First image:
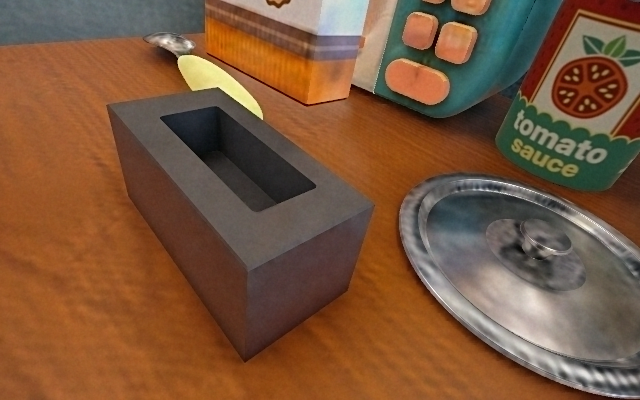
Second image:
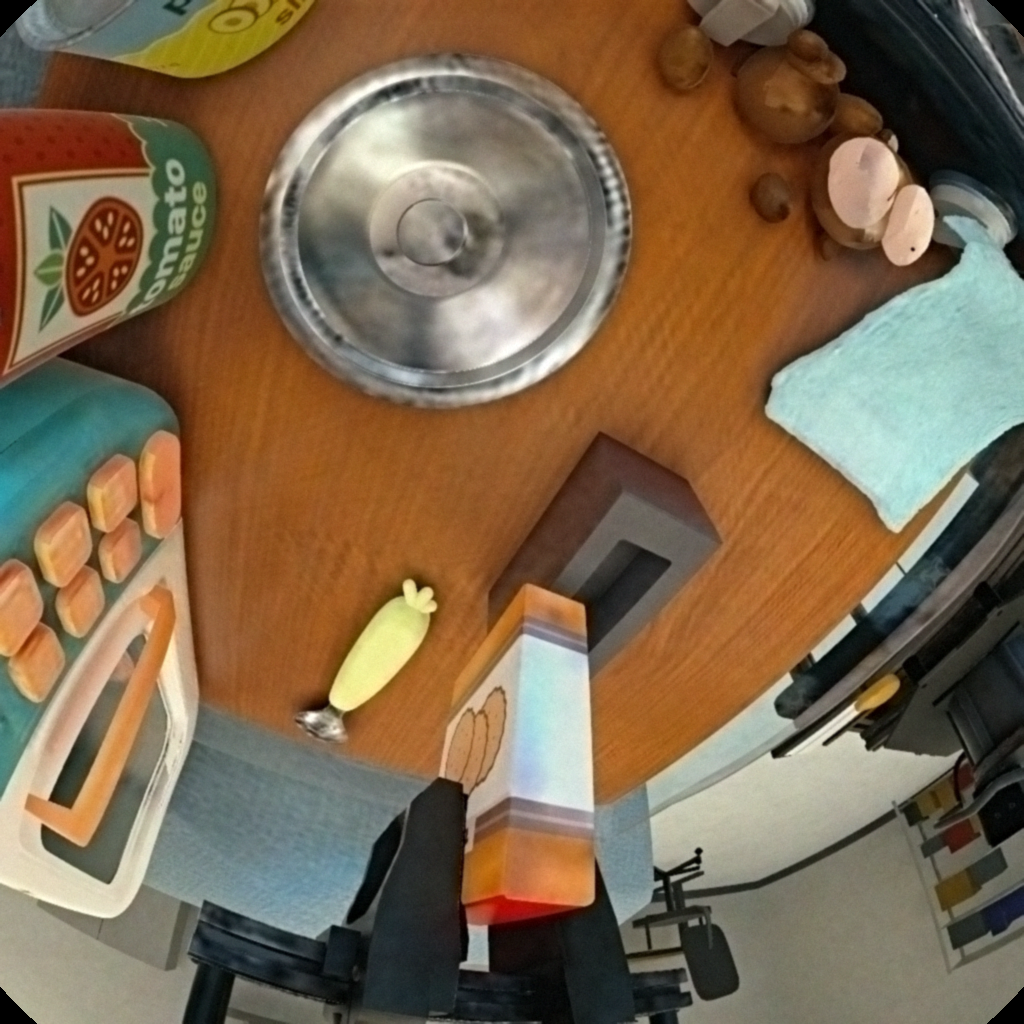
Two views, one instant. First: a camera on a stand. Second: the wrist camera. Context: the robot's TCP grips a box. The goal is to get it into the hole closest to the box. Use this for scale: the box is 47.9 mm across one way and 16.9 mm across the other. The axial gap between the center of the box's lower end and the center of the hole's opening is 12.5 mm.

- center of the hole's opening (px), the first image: [232, 149]
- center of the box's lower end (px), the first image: [272, 76]
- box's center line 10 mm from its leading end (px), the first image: [275, 41]
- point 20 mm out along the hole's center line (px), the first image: [231, 75]
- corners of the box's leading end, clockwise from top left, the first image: [204, 54], [247, 53], [349, 101], [306, 109]
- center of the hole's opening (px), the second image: [597, 609]
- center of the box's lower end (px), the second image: [514, 645]
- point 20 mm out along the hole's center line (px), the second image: [607, 662]
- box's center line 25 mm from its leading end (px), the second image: [507, 723]
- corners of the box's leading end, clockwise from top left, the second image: [525, 578], [586, 602], [505, 696], [455, 679]
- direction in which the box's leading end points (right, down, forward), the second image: [0.07, -0.56, 0.82]
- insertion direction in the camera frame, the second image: [-0.01, -0.56, 0.83]
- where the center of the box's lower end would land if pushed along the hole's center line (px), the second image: [513, 613]
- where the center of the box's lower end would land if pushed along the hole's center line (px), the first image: [269, 114]

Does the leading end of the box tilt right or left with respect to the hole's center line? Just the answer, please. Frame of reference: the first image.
left

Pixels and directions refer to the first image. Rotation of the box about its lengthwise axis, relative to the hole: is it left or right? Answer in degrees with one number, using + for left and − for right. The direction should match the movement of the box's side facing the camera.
-3

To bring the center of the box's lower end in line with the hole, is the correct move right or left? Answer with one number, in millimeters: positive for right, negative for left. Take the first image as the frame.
-10.4

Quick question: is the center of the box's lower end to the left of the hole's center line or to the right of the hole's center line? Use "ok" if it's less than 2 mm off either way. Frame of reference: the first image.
right

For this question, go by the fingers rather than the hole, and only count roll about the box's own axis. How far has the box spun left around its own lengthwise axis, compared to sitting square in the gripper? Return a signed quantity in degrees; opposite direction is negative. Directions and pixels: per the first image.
-3

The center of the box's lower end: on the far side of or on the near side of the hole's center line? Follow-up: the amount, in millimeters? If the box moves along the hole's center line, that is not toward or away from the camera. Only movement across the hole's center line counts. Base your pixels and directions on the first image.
22.2 mm to the far side

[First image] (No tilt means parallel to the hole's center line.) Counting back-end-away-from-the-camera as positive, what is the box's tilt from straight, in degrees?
4 degrees

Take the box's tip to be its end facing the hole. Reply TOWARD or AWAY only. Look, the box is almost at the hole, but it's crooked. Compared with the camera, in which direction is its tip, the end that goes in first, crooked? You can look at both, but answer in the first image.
TOWARD

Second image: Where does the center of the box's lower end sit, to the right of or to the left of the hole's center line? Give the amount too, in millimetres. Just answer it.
24.4 mm left
